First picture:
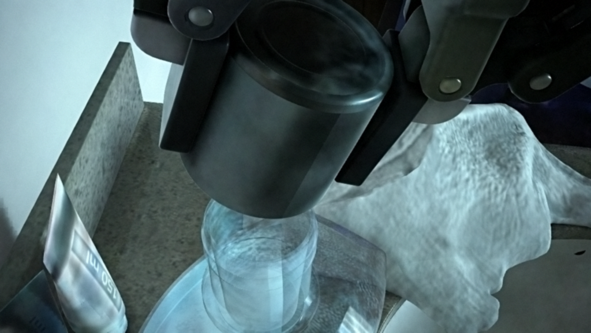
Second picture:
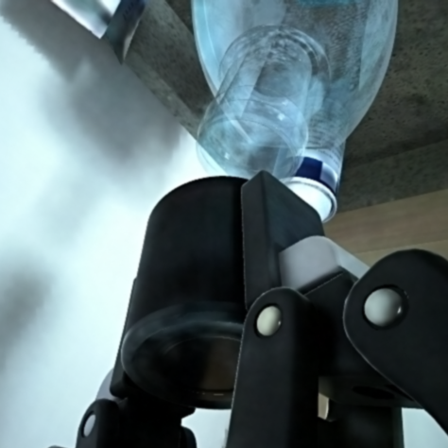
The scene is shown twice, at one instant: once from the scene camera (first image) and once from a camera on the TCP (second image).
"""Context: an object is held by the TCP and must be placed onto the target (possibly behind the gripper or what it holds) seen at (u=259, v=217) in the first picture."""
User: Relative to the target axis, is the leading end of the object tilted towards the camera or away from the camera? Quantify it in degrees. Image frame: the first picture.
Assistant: Away, 2°
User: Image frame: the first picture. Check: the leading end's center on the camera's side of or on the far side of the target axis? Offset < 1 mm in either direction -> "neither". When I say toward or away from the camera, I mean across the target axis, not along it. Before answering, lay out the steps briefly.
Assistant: The first picture: leading end at (256, 154), target at (259, 217)
The second picture: leading end at (220, 234), target at (245, 159)
Let g be the gap along the axis, d the offset away from the first picture's camera, and s the offset to the right in the first picture
s ≈ -0.5 mm
In the first picture it looks 17.2 mm out along the axis: 0.59 g + 0.81 d = 17.2
In the second picture it looks 22.4 mm out along the axis: 0.73 g - 0.34 d - 0.6 s = 22.4
Solving: g = 30.0 mm, d = -0.6 mm
=> neither
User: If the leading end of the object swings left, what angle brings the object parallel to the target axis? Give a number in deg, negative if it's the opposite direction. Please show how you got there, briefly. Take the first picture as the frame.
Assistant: Leading end at (256, 154)
30 mm back along its center line: (294, 74)
If it were straight, that would be at (254, 66)
The difference has a component of 40.5 px right
At about 4.28 px/mm, that's 40.5 / 4.28 = 9.5 mm
Its tail end leans asin(9.5 / 30) = 18° that way, so its leading end points left
=> -18
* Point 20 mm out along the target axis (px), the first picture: (258, 175)
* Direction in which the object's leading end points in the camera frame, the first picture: [-0.35, 0.60, 0.72]
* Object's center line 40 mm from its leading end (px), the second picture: (214, 361)
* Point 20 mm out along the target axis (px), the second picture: (229, 206)
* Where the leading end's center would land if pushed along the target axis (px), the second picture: (245, 161)
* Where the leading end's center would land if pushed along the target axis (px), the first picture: (257, 219)
